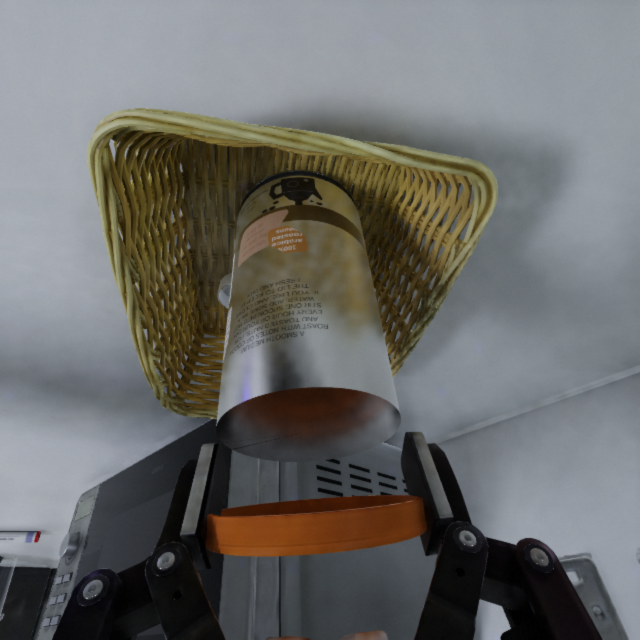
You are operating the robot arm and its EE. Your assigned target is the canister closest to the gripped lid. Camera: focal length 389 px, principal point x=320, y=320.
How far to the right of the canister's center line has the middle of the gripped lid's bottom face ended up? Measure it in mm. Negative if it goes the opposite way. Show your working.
Leading end at x=315, y=504, canister at x=309, y=431
Gap along the axis ≈ 26.0 mm
Pushed straight on, it lands at x=311, y=434
Its miss has a component of 1.7 px right
Scale that way ≈ 2.5 px/mm
Offset = 1.7 / 2.5 = 0.7 mm
=> 0.7
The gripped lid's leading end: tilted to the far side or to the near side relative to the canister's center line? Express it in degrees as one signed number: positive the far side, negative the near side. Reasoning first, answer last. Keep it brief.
If it were straight, the gripped lid would be seen about 77° from end-on
It's seen about 93° from end-on
Its tail end leans 93 - 77 = 16° to the far side, so its leading end points to the near side
=> -16
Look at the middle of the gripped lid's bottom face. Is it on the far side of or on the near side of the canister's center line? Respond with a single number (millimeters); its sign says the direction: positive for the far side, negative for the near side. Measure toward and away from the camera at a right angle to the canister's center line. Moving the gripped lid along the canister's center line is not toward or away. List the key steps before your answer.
Leading end at x=315, y=504, canister at x=309, y=431
Gap along the axis ≈ 26.0 mm
Pushed straight on, it lands at x=311, y=434
Its miss has a component of 3.5 px to the far side
Scale that way ≈ 0.97 px/mm
Offset = 3.5 / 0.97 = 3.6 mm
=> 3.6
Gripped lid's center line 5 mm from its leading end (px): x=316, y=519
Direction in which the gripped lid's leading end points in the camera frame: [-0.07, -0.93, 0.37]
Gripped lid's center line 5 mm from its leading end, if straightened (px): x=316, y=519
